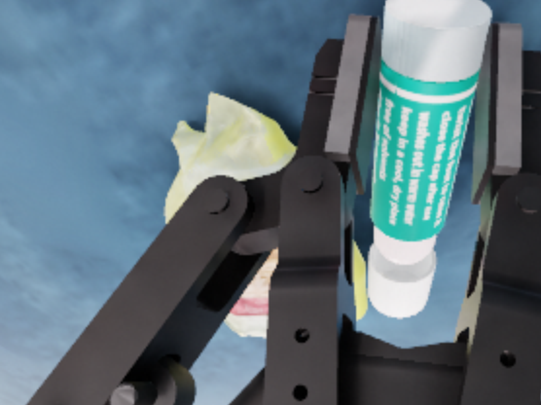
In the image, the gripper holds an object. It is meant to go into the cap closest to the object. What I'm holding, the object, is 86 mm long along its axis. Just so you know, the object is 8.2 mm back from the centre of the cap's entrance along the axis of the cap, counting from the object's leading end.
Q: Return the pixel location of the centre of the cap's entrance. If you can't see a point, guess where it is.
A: (402, 256)
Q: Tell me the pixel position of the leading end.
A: (403, 245)
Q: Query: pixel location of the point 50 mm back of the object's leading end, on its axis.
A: (419, 132)
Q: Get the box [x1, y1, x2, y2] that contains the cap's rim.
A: [373, 234, 431, 279]
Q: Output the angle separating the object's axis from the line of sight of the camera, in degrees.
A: 42°
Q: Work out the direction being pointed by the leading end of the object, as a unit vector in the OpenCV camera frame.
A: [-0.06, 0.70, 0.72]
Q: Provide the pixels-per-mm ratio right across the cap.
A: 2.6
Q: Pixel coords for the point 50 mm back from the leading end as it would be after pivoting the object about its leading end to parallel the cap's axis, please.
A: (418, 132)
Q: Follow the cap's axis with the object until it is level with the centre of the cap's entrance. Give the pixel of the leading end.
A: (401, 259)
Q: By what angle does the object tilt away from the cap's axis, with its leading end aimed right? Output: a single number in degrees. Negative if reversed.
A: -1
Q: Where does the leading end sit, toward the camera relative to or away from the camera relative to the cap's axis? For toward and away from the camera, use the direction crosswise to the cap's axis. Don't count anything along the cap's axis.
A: Toward
